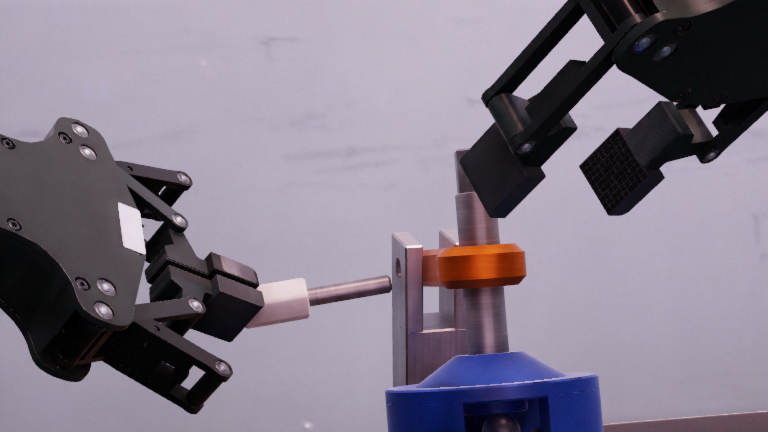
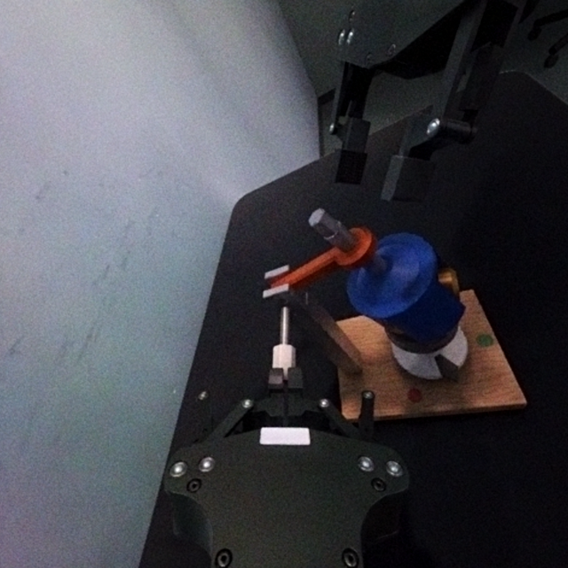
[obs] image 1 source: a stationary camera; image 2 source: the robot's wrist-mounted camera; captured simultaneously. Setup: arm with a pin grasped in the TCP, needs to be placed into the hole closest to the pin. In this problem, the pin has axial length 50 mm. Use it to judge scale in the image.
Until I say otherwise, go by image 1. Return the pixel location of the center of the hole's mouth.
[398, 268]
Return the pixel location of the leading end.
[390, 283]
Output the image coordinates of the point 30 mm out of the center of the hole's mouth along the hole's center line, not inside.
[309, 275]
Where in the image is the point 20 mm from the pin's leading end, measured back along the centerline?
[331, 293]
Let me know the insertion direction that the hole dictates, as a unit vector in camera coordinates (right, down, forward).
[0.98, -0.06, 0.21]
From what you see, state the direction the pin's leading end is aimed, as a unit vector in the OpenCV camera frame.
[0.98, -0.16, 0.12]
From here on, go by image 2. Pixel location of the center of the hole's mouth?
[282, 301]
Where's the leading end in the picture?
[285, 307]
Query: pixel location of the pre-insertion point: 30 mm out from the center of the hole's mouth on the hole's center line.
[280, 341]
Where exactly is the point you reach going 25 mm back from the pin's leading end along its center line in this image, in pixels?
[284, 342]
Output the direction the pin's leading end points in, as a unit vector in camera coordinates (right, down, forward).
[0.03, -0.87, 0.49]
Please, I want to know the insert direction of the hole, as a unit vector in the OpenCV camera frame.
[0.03, -0.80, 0.60]
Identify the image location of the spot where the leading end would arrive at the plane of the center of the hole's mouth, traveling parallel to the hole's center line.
[285, 304]
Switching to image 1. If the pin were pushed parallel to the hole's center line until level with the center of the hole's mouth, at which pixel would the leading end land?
[399, 282]
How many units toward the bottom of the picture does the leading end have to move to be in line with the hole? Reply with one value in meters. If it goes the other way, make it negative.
-0.0046
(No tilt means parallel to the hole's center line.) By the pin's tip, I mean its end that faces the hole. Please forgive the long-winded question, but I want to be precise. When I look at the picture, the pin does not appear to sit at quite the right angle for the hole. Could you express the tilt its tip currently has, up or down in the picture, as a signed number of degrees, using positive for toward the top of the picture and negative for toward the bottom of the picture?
+5.7°
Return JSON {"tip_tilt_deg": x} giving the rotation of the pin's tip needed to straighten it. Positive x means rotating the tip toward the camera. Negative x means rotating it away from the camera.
{"tip_tilt_deg": -5.4}
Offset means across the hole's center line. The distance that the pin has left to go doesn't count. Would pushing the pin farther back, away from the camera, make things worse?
Yes
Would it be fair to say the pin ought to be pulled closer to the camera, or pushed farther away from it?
pulled
